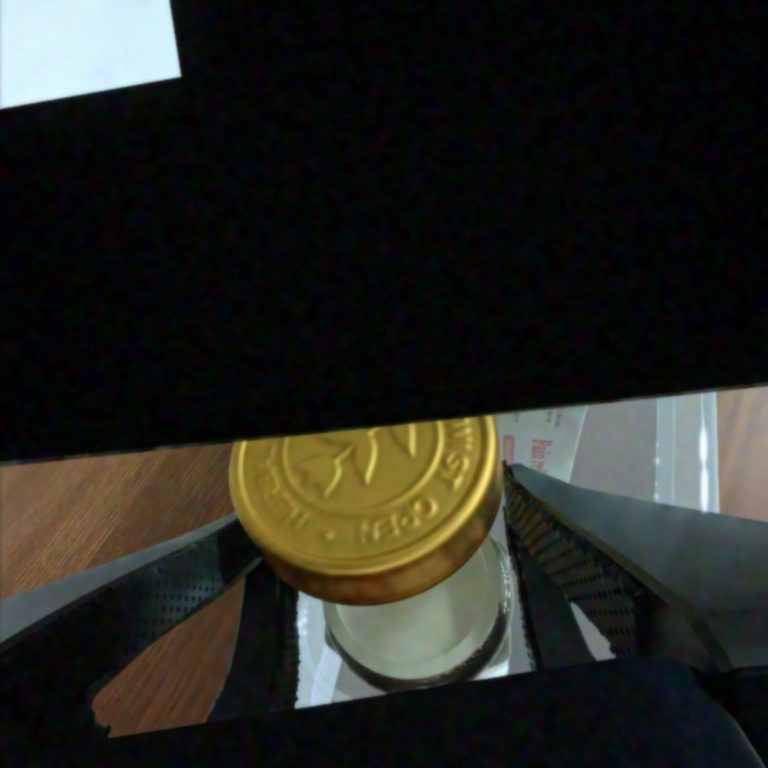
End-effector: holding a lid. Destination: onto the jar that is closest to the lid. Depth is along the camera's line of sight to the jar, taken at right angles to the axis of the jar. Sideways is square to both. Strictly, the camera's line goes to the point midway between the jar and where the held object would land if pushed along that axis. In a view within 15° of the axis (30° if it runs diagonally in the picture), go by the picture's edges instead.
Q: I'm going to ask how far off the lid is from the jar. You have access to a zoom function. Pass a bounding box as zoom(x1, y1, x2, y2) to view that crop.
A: zoom(100, 290, 560, 750)
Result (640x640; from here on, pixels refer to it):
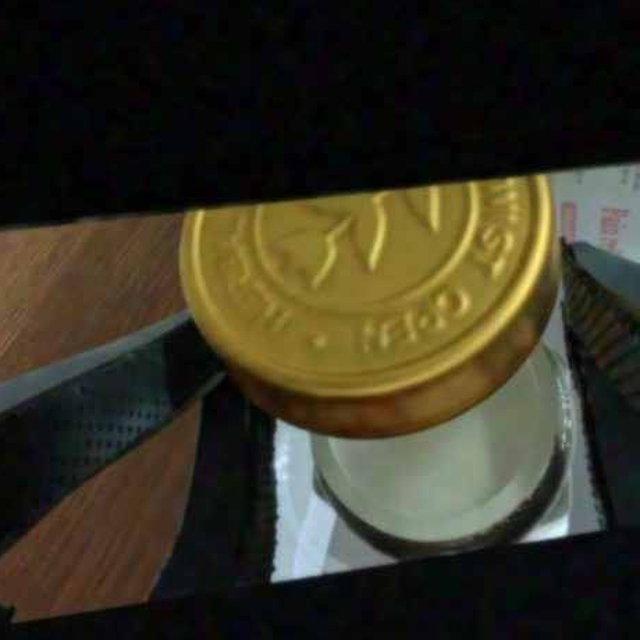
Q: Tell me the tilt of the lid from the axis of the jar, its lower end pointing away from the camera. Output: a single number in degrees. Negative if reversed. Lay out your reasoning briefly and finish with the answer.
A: If it were straight, the lid would be seen about 26° from end-on
It's seen about 32° from end-on
Its top leans 32 - 26 = 6° away from the camera, so its lower end points towards the camera
Answer: -6
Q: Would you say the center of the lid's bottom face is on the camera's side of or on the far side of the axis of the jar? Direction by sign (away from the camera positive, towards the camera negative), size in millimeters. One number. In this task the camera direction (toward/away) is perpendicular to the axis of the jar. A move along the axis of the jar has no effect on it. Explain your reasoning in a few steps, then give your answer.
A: Lower end at x=378, y=259, jar at x=429, y=399
Gap along the axis ≈ 31.5 mm
Pushed straight on, it lands at x=419, y=345
Its miss has a component of 52.0 px away from the camera
Scale that way ≈ 6.94 px/mm
Offset = 52.0 / 6.94 = 7.5 mm
Answer: 7.5
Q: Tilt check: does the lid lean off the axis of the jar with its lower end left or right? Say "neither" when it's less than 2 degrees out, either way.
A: Left
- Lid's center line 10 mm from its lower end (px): x=361, y=210
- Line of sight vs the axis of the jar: 16 degrees
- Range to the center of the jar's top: 11.6 cm
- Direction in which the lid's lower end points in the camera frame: [0.16, 0.63, 0.76]
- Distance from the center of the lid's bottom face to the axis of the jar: 7.8 mm
